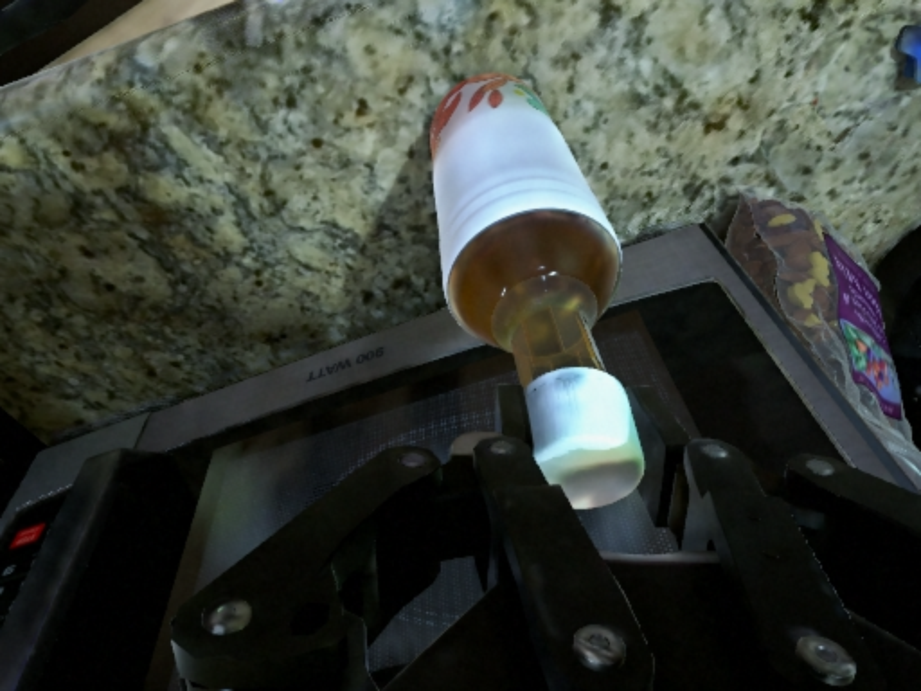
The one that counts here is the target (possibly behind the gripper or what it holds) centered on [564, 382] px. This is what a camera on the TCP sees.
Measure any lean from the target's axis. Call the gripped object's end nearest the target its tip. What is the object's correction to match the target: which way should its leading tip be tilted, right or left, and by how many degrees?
Left, 6 degrees
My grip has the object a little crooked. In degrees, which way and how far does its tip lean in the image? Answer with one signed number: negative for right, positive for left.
-6°
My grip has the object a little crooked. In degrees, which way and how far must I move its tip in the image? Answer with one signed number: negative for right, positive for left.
6°
